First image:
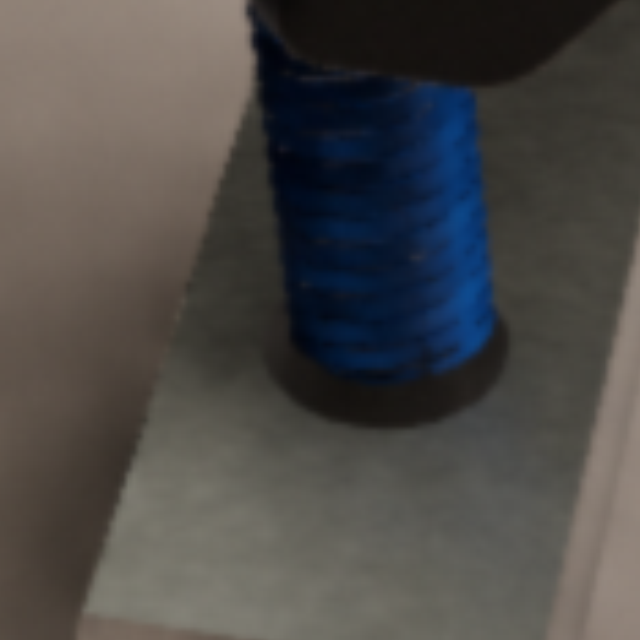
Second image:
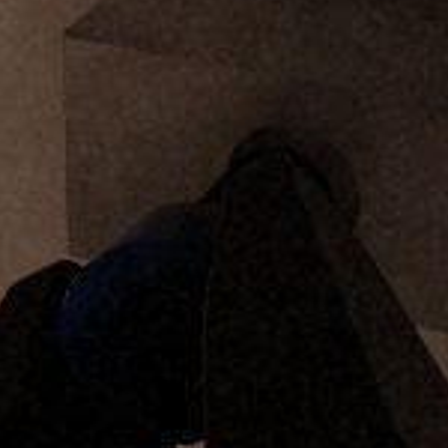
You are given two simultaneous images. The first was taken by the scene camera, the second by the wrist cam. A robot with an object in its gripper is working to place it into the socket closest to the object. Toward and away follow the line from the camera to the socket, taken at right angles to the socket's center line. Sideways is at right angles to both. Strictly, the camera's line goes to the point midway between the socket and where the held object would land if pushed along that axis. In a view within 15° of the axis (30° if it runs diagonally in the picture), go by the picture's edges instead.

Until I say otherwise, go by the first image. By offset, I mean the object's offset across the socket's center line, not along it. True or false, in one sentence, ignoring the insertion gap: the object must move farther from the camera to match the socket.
True, it must move farther from the camera.
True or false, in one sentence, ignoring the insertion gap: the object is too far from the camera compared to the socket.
False, it is not too far from the camera.
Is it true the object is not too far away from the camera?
Yes
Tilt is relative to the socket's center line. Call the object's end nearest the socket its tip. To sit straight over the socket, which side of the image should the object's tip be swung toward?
Left
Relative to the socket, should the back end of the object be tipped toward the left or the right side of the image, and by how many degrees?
Toward the right side, 9 degrees
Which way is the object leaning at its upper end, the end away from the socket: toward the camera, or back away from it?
Back away from it
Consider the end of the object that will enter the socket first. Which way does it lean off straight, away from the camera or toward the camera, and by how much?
Toward the camera, 7°
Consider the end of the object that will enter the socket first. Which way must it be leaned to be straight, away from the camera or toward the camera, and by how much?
Away from the camera, 7°
